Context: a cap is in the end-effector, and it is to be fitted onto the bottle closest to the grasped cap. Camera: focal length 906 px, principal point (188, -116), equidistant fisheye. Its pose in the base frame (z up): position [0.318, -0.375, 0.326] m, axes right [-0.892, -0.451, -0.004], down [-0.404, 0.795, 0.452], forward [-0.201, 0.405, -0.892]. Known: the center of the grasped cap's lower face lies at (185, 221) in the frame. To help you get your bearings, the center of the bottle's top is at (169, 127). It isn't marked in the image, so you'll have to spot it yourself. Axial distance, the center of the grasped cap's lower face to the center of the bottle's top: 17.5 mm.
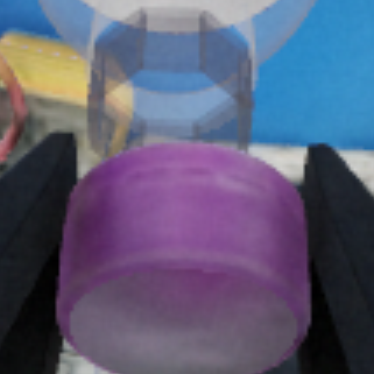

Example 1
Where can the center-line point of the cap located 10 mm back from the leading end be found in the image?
(184, 284)
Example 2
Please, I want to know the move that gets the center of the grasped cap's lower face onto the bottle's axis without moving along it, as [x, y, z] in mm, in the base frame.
[2.3, 0.7, 0.0]
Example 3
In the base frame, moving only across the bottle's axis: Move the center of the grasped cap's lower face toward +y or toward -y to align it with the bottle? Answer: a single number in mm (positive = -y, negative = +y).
-0.7
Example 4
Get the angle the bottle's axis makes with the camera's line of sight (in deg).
42.3
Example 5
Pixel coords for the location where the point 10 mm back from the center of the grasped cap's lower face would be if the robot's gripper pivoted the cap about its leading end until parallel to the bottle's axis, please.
(185, 282)
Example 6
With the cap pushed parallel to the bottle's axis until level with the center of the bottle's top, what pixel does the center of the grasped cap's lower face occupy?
(186, 129)
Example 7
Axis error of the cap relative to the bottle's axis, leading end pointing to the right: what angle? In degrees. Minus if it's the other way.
0.6
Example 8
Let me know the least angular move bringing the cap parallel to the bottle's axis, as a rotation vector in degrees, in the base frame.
[3, 1, 0]
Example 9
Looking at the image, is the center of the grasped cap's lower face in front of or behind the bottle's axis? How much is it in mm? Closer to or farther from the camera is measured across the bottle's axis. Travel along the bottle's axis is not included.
0.3 mm behind
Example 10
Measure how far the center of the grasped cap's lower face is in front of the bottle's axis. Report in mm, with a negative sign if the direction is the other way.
-0.3
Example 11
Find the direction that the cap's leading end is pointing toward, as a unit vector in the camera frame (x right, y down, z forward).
[0.02, -0.50, 0.87]
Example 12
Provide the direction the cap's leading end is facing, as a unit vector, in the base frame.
[0.01, -0.05, -1.00]
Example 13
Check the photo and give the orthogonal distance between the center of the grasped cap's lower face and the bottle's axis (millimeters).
2.4
